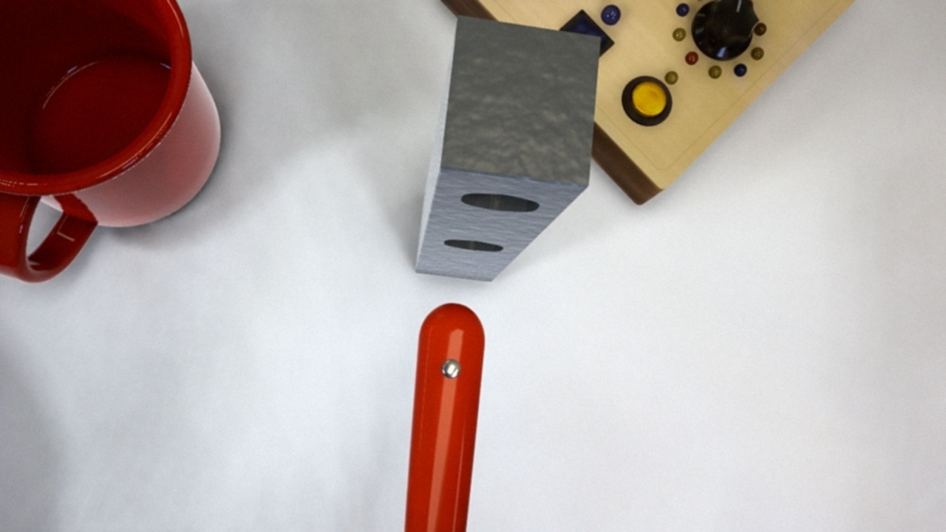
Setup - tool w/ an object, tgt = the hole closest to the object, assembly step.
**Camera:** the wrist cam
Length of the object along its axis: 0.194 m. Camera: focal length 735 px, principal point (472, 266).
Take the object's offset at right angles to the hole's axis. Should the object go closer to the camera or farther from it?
Closer
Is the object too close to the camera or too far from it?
Too far
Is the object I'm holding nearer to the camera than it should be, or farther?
It's farther than it should be.
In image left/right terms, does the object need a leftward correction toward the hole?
No
